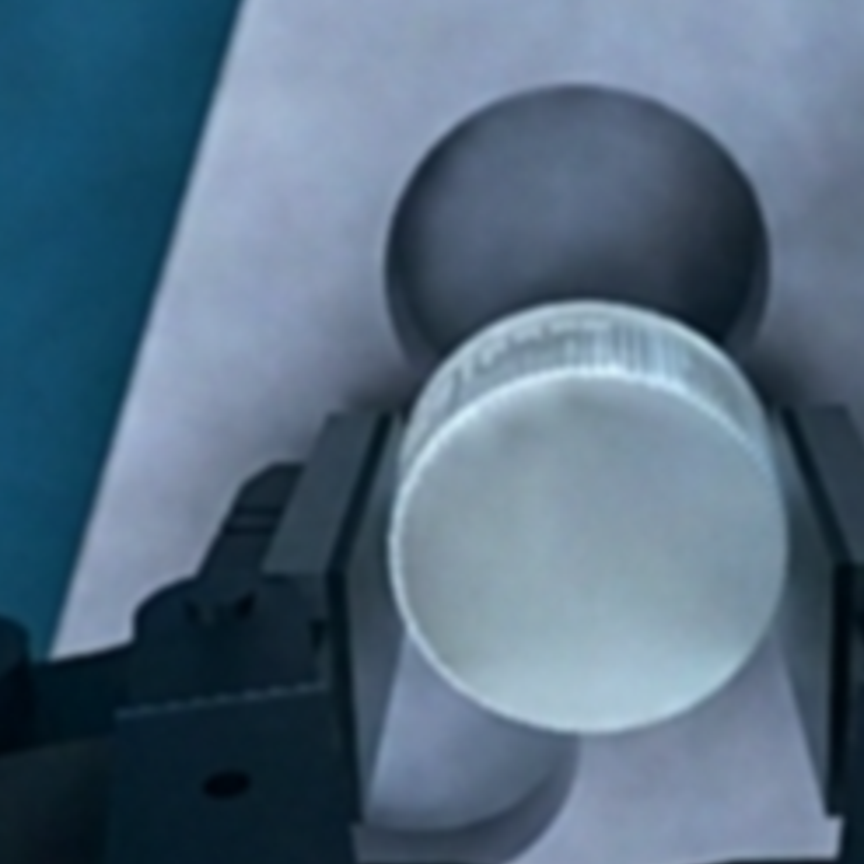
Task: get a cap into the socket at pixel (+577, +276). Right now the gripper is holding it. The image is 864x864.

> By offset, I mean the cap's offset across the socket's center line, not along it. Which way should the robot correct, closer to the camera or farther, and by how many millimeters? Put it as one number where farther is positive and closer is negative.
-20 mm
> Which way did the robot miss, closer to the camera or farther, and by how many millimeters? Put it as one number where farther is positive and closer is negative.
+20 mm
